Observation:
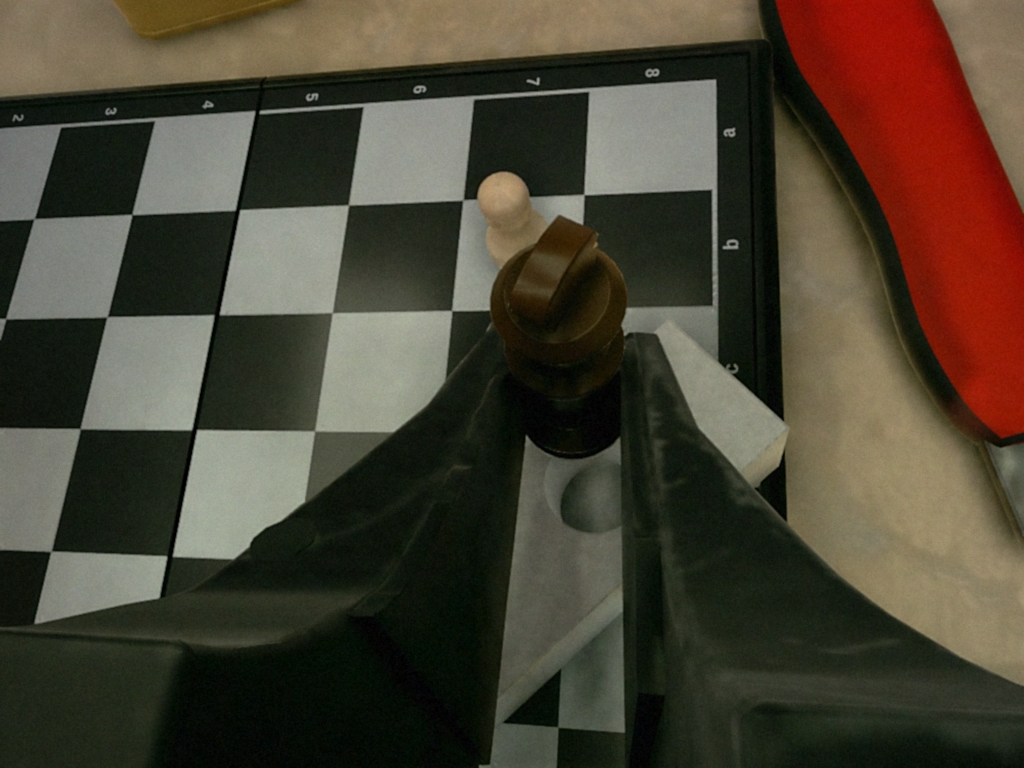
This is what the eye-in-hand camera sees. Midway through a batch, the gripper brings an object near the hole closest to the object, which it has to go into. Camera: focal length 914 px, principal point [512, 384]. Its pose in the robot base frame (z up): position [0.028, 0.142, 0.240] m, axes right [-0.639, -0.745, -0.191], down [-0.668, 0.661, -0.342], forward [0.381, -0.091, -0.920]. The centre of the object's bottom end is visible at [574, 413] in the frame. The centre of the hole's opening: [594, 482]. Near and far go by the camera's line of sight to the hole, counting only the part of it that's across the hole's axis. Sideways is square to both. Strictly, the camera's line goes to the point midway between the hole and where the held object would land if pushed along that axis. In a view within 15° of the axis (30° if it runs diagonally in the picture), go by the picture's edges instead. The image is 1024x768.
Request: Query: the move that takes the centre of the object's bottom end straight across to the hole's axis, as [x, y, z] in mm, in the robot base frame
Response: [-4.2, 3.1, 0.0]
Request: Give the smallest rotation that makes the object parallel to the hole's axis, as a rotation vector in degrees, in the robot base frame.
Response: [-4, 3, 0]
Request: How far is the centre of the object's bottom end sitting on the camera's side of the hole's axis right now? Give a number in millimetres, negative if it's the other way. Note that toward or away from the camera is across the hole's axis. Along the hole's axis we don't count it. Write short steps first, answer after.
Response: Bottom at [574, 413], hole at [594, 482]
Gap along the axis ≈ 26.9 mm
Pushed straight in, it lands at [591, 456]
Its miss has a component of 24.8 px away from the camera
Scale that way ≈ 5.0 px/mm
Offset = 24.8 / 5.0 = 5.0 mm
Final answer: -5.0
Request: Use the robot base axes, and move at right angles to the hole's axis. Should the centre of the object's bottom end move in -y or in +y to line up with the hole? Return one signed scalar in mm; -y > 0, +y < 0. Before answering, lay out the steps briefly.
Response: Move right ≈ -1.5 mm, along [-0.34, -0.94, 0.00]
Move away from the camera ≈ -5.0 mm, along [0.94, -0.34, 0.00]
y: -1.5 × -0.94 + -5.0 × -0.34 = 3.1 mm
Final answer: -3.1
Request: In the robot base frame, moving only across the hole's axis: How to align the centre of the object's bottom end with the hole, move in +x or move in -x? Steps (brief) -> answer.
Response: Move right ≈ -1.5 mm, along [-0.34, -0.94, 0.00]
Move away from the camera ≈ -5.0 mm, along [0.94, -0.34, 0.00]
x: -1.5 × -0.34 + -5.0 × 0.94 = -4.2 mm
Final answer: -x
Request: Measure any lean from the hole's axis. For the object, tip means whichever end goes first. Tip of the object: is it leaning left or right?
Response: Left.
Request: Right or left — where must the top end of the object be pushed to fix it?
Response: It must be pushed to the left.
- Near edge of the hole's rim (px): [614, 529]
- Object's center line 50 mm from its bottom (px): [554, 276]
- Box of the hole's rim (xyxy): [544, 434, 645, 532]
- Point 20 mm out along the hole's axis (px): [582, 454]
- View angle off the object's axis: 19 degrees
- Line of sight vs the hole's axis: 15 degrees
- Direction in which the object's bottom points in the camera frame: [0.11, 0.35, 0.93]
